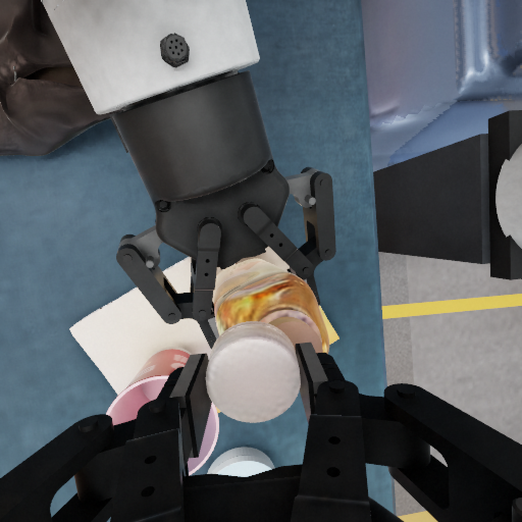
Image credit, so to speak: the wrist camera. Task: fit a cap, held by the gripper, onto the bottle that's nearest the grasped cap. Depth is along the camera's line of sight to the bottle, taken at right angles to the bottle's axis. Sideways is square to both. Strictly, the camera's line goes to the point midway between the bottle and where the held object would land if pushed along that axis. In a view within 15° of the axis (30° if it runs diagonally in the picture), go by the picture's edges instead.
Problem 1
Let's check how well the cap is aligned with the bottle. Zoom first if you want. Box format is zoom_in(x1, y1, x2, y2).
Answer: zoom_in(140, 240, 420, 520)
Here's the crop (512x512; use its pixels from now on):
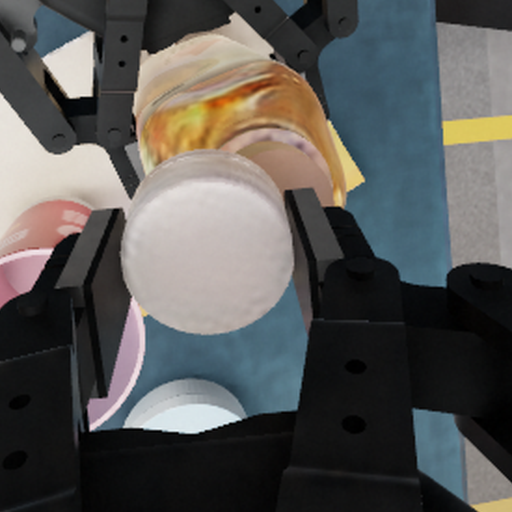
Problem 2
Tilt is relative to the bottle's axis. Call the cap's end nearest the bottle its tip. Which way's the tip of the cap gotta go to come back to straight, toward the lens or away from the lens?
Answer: Away
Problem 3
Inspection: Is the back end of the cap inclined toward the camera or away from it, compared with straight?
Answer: The back end is inclined 4.3° away from the camera.
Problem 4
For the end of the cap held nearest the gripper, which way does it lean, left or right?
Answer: left
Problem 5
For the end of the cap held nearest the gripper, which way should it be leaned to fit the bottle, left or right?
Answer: right
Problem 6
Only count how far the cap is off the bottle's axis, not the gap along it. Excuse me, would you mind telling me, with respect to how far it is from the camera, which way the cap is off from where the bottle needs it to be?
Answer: Too near the camera
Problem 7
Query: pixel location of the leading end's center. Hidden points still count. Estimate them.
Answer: (207, 221)
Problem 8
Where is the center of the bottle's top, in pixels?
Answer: (276, 211)
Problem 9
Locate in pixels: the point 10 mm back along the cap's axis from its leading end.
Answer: (207, 244)
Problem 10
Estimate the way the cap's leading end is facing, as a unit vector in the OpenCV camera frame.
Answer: [-0.02, -0.23, 0.97]
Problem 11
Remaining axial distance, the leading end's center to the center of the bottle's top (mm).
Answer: 5.5 mm
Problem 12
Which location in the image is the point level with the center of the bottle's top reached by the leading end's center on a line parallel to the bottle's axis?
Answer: (204, 213)
